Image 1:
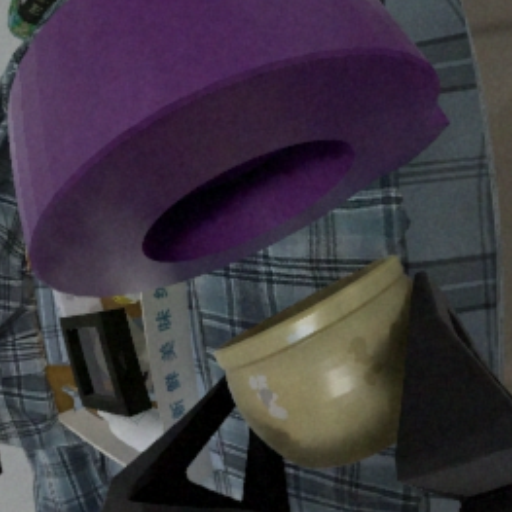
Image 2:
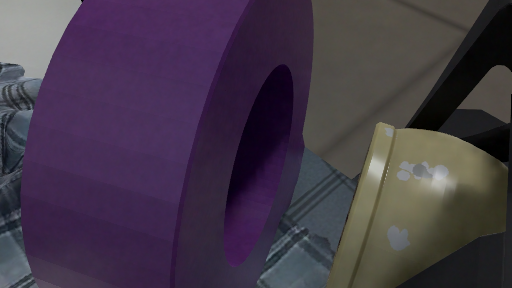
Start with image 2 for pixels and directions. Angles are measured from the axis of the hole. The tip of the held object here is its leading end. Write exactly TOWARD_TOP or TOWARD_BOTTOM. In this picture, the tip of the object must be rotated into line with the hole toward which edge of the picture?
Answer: TOWARD_BOTTOM
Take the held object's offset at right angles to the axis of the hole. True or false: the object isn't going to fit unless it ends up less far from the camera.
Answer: True
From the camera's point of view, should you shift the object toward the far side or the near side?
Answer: The near side
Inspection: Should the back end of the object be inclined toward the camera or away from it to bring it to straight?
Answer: The back end should be inclined 2° toward the camera.
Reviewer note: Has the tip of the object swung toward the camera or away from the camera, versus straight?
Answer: The tip has swung 2° toward the camera.
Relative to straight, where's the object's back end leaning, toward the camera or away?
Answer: It's leaning away from the camera.
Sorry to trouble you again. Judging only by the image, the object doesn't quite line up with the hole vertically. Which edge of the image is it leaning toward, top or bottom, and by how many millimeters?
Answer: Bottom, 9.0 mm
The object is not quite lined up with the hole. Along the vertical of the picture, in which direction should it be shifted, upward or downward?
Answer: Upward
